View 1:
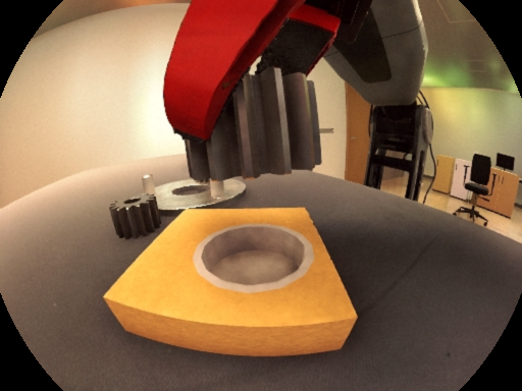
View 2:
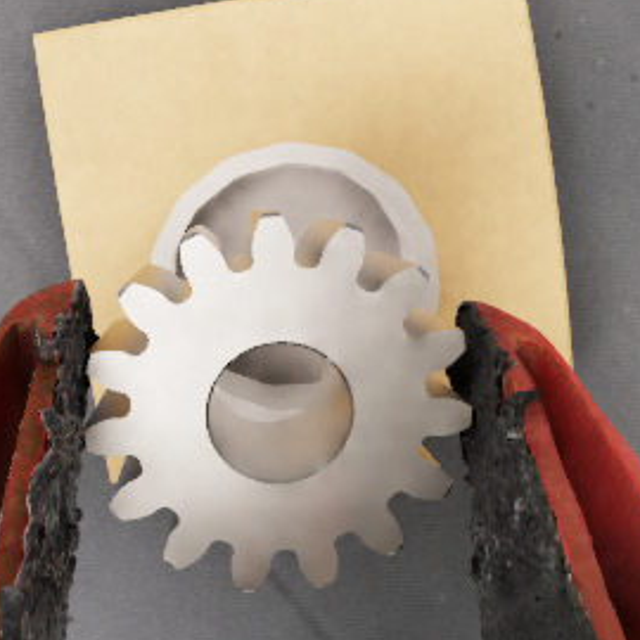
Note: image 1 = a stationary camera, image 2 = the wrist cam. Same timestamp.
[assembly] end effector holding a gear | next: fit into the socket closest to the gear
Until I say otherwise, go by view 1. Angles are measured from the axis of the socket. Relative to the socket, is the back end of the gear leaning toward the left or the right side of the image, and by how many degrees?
Toward the left side, 4 degrees

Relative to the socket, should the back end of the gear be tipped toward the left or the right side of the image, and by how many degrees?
Toward the right side, 4 degrees

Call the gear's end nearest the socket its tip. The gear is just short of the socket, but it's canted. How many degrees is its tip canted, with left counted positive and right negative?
-4°

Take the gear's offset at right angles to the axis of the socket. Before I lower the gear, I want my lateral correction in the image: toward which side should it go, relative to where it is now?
The left.

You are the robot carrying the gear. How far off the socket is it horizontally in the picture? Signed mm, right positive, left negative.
+2.2 mm

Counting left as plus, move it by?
2.2 mm

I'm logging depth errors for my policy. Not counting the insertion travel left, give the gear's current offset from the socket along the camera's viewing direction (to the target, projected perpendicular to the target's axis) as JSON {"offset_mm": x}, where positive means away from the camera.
{"offset_mm": -7.1}

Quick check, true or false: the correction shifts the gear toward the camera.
False

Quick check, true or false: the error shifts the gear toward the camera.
True

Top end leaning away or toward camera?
away
